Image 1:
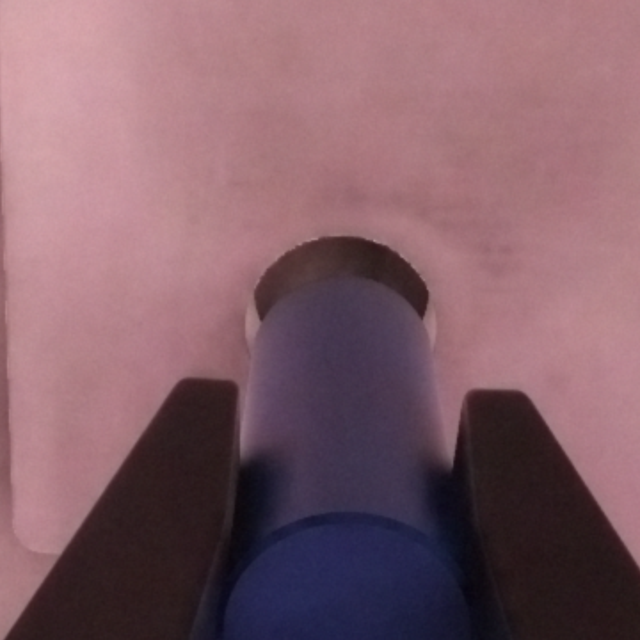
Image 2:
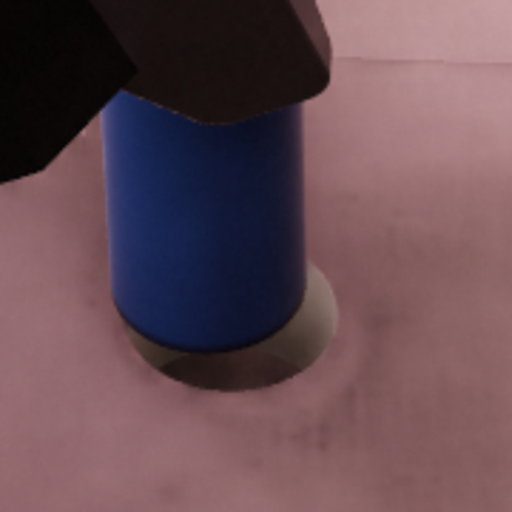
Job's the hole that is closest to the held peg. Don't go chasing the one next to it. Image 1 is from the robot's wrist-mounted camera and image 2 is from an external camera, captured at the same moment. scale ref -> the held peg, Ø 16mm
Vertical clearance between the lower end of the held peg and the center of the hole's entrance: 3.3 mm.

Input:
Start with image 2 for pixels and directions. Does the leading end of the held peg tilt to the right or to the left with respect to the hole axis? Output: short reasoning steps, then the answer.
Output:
Leading end at (208, 285)
10 mm back along its center line: (205, 200)
If it were straight, that would be at (209, 199)
The difference has a component of 3.5 px to the left
At about 12.51 px/mm, that's 3.5 / 12.51 = 0.3 mm
Its tail end leans asin(0.3 / 10) = 2° that way, so its leading end points to the right
Answer: right
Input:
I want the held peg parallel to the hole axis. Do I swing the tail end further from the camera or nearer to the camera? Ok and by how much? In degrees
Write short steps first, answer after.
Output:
If it were straight, the held peg would be seen about 43° from end-on
It's seen about 43° from end-on
Its tail end leans 43 - 43 = 0°
Answer: 0°
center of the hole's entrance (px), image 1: (340, 330)
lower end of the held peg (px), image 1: (341, 360)
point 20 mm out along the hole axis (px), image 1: (339, 403)
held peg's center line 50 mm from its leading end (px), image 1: (346, 634)
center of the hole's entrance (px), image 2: (230, 312)
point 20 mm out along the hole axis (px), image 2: (232, 139)
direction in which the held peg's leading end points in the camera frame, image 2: [0.01, 0.68, 0.73]
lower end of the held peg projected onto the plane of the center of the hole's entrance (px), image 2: (208, 313)
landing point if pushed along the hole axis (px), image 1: (341, 349)
